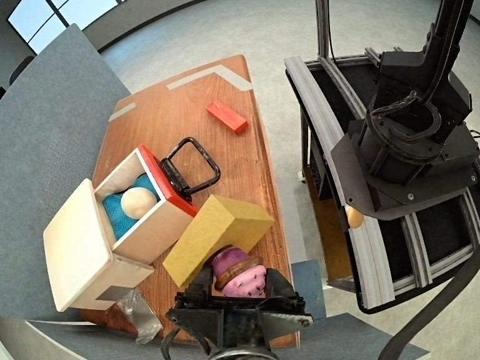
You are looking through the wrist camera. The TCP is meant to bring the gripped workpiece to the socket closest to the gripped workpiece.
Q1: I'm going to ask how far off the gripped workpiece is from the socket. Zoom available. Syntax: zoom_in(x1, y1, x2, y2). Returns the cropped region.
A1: zoom_in(170, 210, 270, 310)
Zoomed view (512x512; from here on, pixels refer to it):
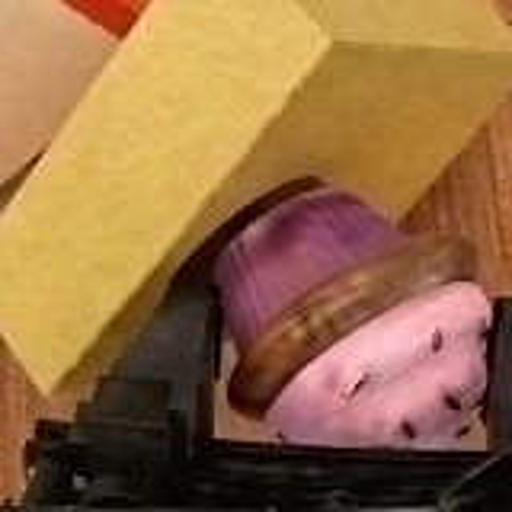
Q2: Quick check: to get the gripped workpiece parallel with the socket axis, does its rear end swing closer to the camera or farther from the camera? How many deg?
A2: farther, 3°
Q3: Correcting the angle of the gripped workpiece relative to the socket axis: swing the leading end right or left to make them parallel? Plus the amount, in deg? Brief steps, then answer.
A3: Leading end at (282, 234)
30 mm back along its center line: (370, 362)
If it were straight, that would be at (388, 350)
The difference has a component of 21.9 px left
At about 5.55 px/mm, that's 21.9 / 5.55 = 3.9 mm
Its rear end leans asin(3.9 / 30) = 7° that way, so its leading end points right
Answer: left, 7°
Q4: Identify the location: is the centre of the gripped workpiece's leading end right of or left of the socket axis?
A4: right
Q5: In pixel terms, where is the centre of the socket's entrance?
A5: (246, 249)
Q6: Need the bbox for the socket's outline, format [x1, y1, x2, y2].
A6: [160, 175, 327, 317]
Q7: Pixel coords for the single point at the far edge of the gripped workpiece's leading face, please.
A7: (298, 255)
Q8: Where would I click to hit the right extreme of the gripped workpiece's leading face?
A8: (350, 189)
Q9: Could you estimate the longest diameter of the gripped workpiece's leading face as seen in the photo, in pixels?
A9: 164 px
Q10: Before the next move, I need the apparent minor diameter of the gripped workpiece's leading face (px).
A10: 57 px
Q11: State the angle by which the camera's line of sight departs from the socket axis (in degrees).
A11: 72°
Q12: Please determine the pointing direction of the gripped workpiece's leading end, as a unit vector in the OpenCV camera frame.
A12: [-0.55, -0.62, 0.57]
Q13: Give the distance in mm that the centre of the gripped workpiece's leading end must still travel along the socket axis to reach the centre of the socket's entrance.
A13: 2.3 mm
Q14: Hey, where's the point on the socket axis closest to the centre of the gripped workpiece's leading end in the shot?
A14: (254, 258)
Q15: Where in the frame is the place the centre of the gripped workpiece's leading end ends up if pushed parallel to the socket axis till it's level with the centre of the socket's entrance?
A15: (274, 226)
